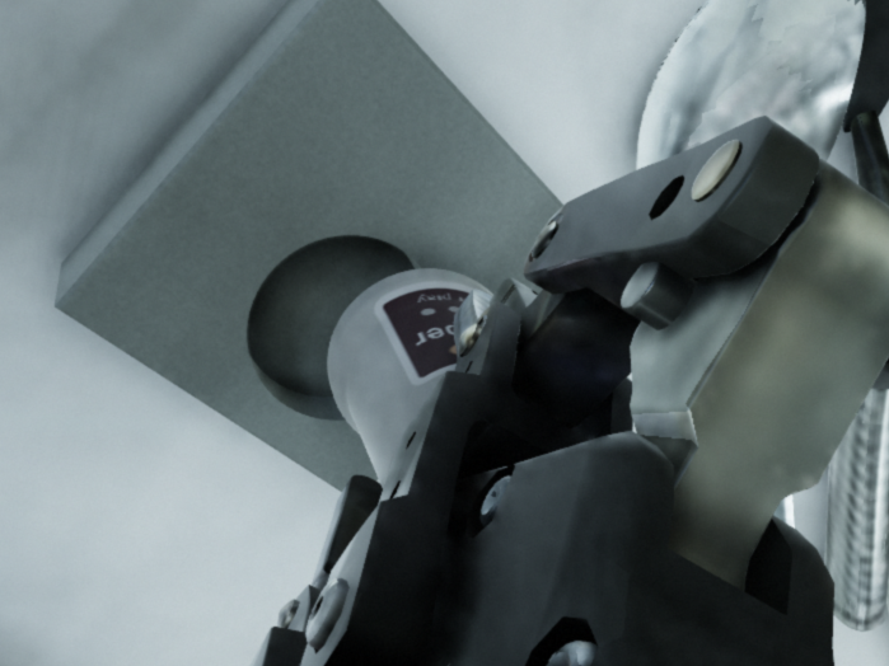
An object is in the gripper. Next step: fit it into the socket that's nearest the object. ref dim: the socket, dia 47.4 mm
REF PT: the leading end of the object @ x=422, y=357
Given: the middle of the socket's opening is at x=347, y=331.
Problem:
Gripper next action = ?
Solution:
Swing the object's back end 6° right and 3° up in the image, pivoting on its leading end. Move the object 16 mm left and 5 mm up in the image. Then guide it straight in.

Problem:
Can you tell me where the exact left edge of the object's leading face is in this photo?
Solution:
x=325, y=367

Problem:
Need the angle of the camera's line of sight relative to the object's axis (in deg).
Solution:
29

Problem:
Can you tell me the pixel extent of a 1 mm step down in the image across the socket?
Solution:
3.9

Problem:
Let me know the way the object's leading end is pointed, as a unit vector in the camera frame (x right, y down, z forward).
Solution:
[-0.26, -0.44, 0.86]

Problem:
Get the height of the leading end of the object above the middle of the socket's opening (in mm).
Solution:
10

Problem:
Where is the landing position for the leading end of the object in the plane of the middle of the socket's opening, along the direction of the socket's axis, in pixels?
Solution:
x=410, y=342

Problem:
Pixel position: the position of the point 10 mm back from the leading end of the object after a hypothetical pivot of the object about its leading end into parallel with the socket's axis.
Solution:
x=435, y=373

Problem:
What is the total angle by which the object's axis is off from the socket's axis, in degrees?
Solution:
6
